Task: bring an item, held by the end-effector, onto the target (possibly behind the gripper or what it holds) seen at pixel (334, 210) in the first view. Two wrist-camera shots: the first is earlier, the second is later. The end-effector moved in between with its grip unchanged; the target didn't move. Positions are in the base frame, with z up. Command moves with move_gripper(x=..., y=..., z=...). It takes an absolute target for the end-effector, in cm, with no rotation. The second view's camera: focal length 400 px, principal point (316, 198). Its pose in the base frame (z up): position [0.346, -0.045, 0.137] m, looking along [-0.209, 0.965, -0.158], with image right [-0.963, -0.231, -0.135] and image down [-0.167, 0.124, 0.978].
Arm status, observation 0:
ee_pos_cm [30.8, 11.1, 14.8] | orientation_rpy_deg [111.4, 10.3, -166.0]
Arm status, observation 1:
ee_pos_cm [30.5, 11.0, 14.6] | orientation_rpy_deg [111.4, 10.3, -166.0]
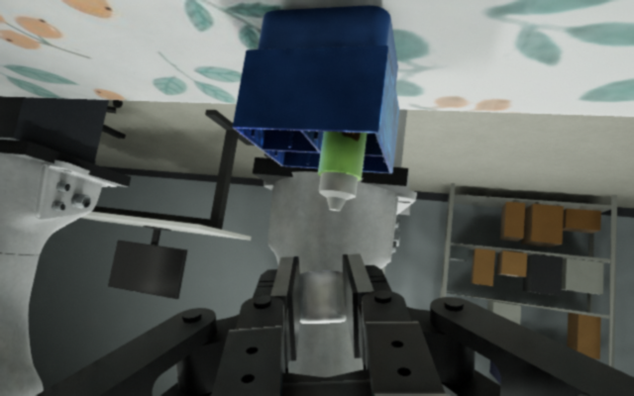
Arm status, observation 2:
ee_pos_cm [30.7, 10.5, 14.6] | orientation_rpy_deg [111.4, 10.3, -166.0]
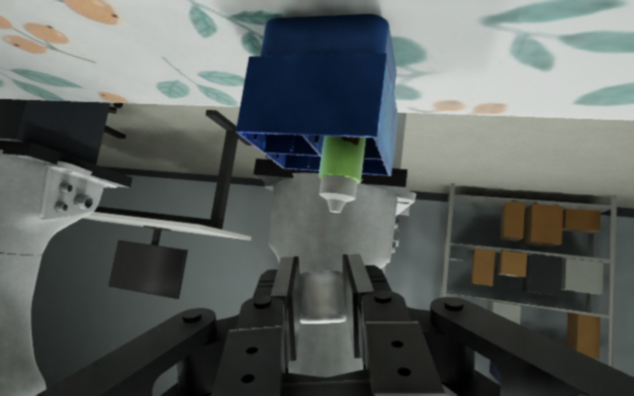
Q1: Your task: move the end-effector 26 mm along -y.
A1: move_gripper(x=30.7, y=7.9, z=14.6)
